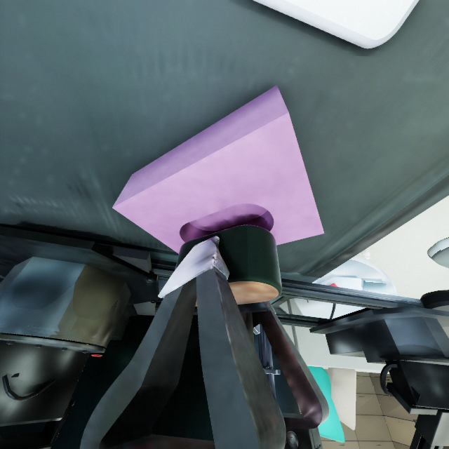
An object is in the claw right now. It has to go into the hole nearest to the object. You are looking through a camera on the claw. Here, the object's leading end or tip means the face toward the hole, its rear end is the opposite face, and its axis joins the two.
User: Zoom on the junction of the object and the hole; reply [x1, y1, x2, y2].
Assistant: [140, 150, 330, 340]
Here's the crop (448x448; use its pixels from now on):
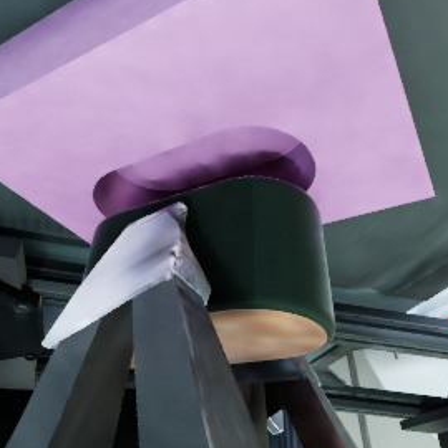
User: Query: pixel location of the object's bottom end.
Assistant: [200, 228]
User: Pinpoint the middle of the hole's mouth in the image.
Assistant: [198, 190]
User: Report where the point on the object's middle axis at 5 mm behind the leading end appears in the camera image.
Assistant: [199, 243]
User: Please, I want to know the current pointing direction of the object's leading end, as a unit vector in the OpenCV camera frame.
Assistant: [0.06, -0.78, 0.63]
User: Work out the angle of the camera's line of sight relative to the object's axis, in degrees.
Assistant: 58
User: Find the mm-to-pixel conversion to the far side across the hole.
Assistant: 2.0
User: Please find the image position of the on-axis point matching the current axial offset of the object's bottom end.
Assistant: [196, 220]
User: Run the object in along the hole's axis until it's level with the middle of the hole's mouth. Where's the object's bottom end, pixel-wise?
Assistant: [202, 198]
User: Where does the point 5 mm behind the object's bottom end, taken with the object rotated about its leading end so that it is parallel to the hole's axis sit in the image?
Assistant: [199, 243]
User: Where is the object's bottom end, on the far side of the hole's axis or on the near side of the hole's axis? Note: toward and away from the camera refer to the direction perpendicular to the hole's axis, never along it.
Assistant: far side
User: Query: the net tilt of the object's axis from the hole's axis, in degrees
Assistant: 1
